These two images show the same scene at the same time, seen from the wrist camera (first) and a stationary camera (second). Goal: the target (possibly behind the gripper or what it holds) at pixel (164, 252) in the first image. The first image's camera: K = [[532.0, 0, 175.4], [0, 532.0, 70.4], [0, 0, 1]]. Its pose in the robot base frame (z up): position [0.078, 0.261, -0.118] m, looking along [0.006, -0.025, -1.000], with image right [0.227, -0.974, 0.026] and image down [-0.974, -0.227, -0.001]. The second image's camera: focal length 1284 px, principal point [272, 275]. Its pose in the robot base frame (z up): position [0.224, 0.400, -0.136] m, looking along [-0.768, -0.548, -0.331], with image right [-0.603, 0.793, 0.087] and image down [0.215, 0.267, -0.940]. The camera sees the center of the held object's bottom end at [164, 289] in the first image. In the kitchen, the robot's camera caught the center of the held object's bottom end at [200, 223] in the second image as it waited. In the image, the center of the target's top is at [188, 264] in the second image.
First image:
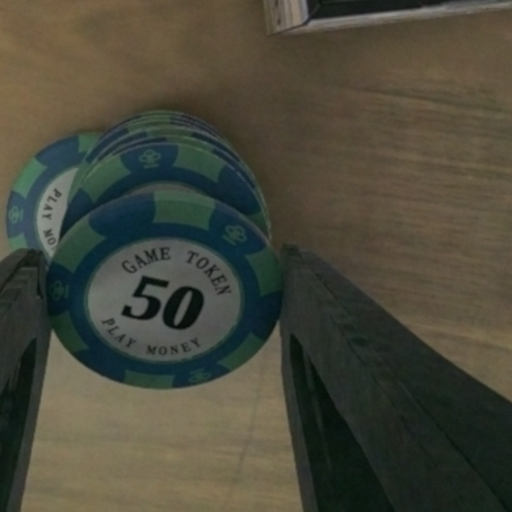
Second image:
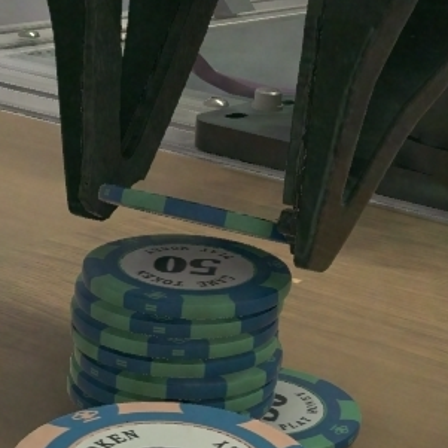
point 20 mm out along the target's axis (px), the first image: [165, 299]
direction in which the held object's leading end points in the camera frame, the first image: [-0.02, -0.34, 0.94]
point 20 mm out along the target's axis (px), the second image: [195, 162]
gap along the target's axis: 7.2 mm
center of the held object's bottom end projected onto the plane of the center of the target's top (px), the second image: [197, 259]
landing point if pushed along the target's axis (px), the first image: [164, 273]

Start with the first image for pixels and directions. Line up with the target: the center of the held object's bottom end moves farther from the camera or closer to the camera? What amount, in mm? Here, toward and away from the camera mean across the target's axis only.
closer, 3.8 mm

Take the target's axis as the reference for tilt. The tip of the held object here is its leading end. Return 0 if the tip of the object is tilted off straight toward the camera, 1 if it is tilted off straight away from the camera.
0

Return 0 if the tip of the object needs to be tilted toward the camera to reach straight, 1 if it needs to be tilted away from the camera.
1

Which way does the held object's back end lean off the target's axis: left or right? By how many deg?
0°

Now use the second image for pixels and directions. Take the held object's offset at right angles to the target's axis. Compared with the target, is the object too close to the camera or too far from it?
Too far

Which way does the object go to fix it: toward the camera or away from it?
Toward the camera, 3.4 mm.
